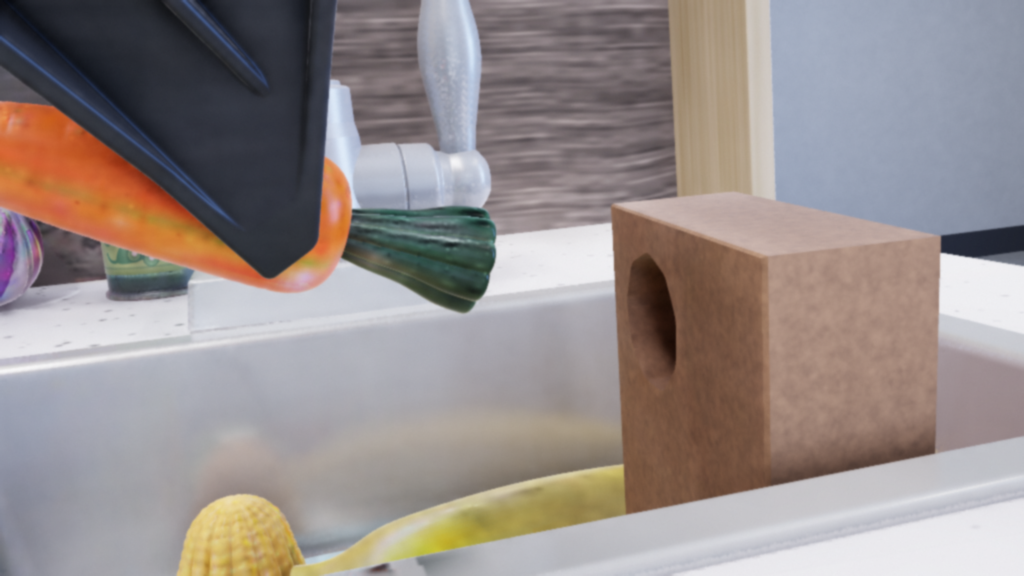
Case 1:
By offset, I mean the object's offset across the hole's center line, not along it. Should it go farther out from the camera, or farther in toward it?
Farther in toward the camera, 10.5 mm.
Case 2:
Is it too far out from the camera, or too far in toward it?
Too far out from the camera, 10.5 mm.
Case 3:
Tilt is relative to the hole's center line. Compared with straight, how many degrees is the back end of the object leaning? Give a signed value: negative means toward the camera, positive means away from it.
-12°
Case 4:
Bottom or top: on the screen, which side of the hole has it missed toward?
top
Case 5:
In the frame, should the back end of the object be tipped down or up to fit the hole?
down
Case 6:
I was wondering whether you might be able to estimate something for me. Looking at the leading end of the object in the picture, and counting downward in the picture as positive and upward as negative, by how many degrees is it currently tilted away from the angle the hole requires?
+18°
